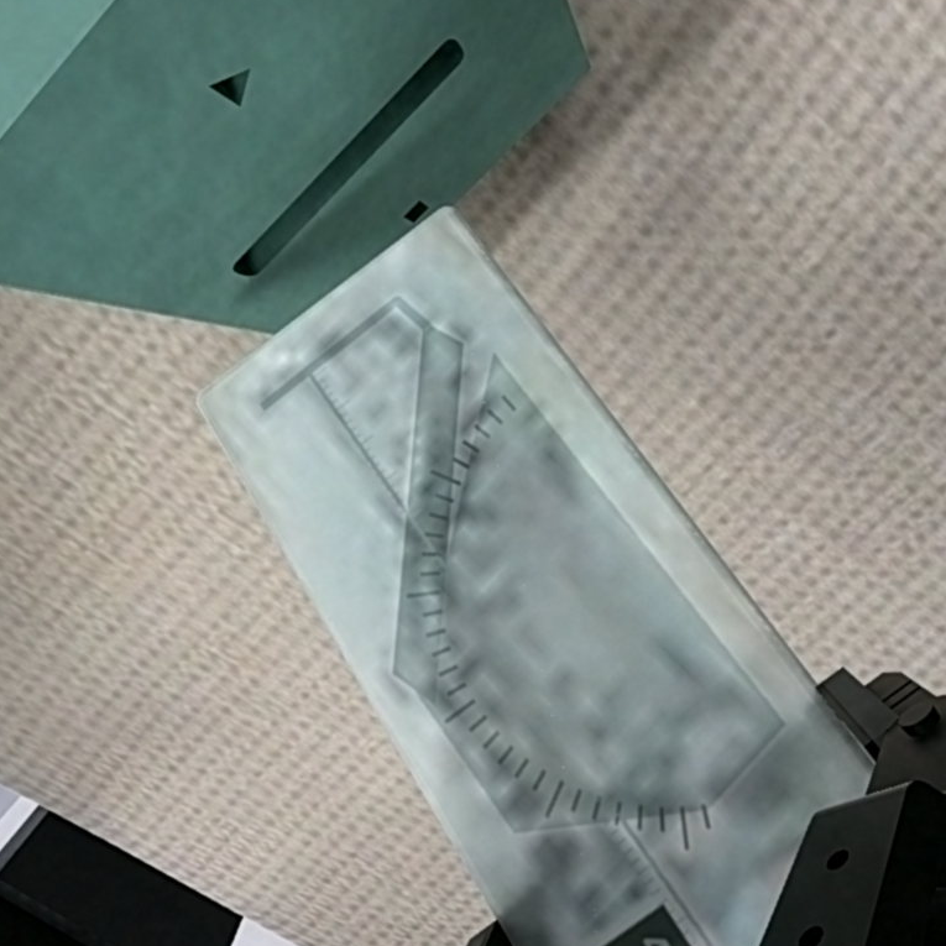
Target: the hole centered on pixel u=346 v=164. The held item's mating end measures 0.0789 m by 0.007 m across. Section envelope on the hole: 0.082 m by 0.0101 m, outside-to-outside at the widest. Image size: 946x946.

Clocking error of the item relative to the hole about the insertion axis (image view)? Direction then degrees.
CW 8 deg
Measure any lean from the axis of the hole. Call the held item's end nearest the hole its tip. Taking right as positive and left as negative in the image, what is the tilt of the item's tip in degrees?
4°
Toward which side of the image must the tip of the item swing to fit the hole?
Left
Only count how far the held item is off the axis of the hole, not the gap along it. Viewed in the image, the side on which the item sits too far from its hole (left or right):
Left
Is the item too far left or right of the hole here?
left
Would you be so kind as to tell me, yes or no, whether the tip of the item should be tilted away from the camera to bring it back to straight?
No
